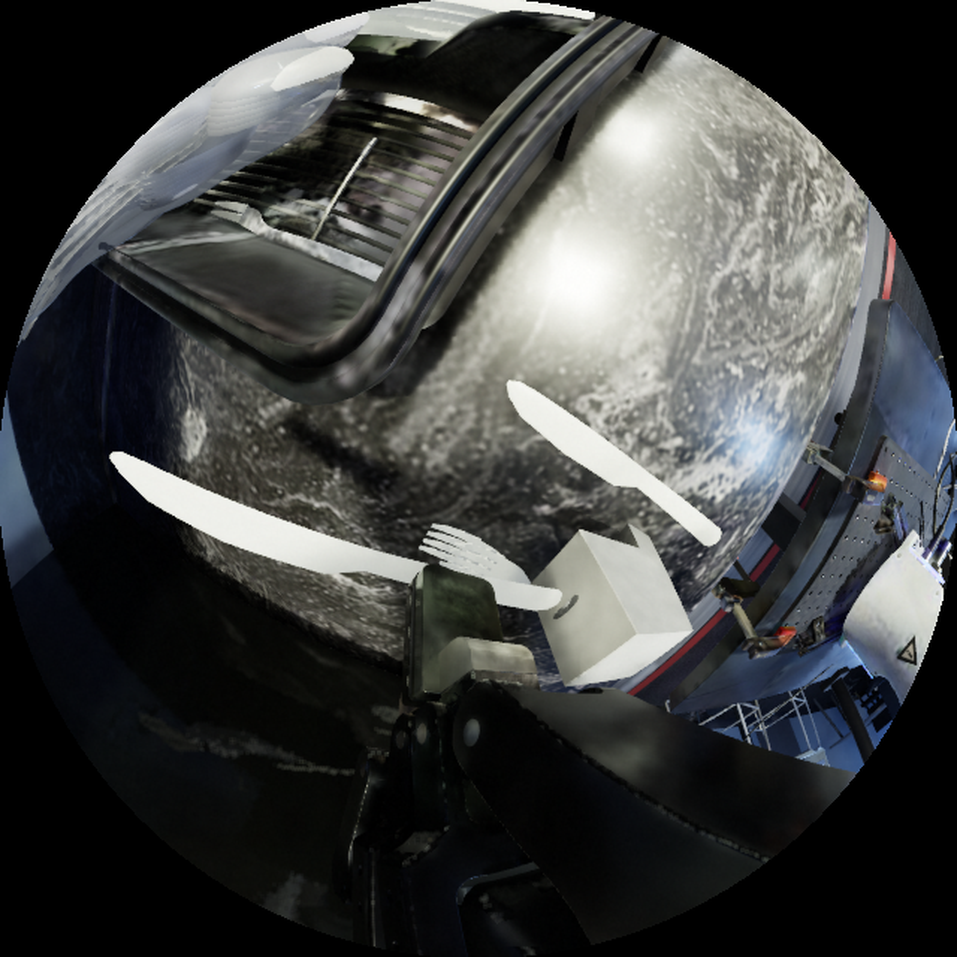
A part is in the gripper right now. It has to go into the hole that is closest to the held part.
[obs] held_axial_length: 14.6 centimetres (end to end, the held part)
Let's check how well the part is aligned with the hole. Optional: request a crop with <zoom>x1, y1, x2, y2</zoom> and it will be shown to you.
<zoom>460, 510, 610, 660</zoom>
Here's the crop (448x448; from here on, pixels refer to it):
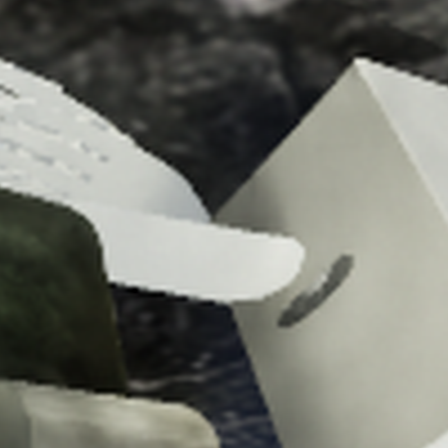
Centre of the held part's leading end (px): (289, 276)
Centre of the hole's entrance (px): (316, 294)
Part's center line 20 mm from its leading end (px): (159, 257)
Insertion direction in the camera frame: [0.85, 0.31, 0.43]
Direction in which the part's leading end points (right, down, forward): [0.84, 0.32, 0.43]
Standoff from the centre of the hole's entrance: 2.8 mm
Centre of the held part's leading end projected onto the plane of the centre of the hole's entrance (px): (305, 278)

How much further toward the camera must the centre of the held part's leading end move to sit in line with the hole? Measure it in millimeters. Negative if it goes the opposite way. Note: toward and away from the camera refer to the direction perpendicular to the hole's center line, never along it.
+2.2

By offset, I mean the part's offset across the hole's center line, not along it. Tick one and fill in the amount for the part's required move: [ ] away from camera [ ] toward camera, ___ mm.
Toward camera, 2.2 mm
